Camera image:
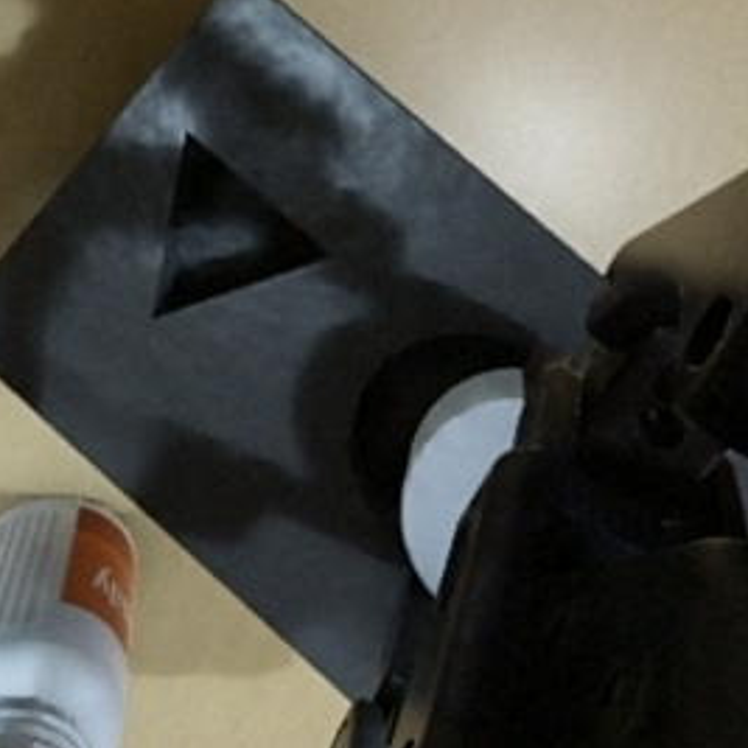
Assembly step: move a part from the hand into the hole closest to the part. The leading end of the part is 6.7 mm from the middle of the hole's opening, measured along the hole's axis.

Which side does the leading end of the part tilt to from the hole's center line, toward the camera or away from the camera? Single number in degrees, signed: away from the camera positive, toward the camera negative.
-0.4

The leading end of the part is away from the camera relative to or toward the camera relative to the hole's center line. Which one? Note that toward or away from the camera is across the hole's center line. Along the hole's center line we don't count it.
Away

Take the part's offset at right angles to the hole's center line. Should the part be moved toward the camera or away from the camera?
toward the camera

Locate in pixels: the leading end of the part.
(519, 479)

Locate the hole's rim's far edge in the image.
(475, 562)

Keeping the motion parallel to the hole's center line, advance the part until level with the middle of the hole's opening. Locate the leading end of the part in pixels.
(517, 465)
